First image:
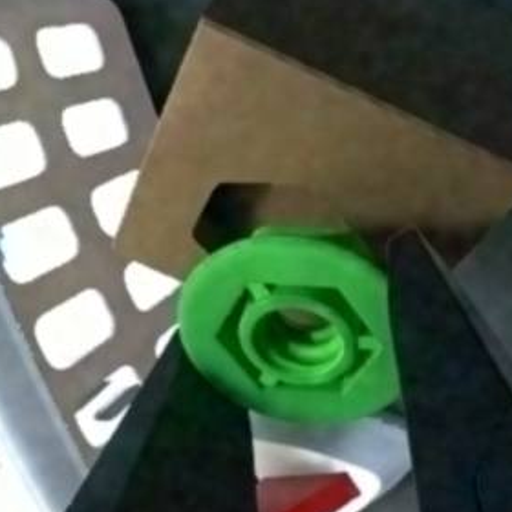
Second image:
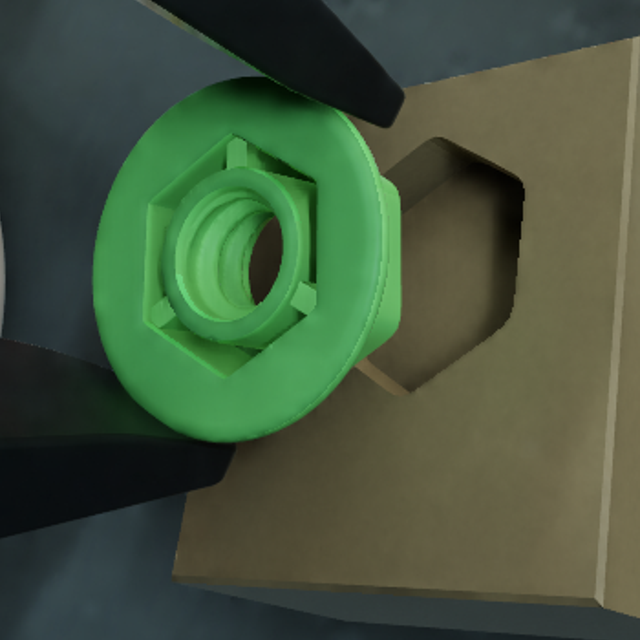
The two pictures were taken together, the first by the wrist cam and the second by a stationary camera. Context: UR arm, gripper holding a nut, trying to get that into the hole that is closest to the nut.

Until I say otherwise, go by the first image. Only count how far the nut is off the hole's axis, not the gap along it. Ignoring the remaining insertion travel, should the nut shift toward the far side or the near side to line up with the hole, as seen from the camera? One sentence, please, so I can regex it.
It should shift toward the far side.

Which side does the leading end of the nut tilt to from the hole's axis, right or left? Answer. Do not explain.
right

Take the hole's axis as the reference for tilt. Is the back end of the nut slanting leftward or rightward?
It slants leftward.

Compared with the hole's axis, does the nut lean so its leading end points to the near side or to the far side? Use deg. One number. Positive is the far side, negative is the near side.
14.2

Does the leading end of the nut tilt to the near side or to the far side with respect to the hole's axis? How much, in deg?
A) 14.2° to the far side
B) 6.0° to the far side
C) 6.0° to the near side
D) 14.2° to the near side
A

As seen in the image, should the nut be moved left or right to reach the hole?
Left

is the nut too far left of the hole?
no
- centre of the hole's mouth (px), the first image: (274, 240)
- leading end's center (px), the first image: (310, 292)
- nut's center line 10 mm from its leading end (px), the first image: (299, 334)
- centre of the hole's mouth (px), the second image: (418, 261)
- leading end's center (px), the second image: (301, 267)
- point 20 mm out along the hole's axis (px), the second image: (289, 193)
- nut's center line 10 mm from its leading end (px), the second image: (240, 255)
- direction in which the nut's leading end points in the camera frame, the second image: [0.51, 0.23, 0.83]
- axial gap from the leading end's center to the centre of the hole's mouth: 10 mm
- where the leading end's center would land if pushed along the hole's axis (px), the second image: (365, 298)
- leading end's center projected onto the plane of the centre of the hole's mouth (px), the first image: (319, 243)

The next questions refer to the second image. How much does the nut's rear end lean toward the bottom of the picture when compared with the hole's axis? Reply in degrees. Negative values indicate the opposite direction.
7.8
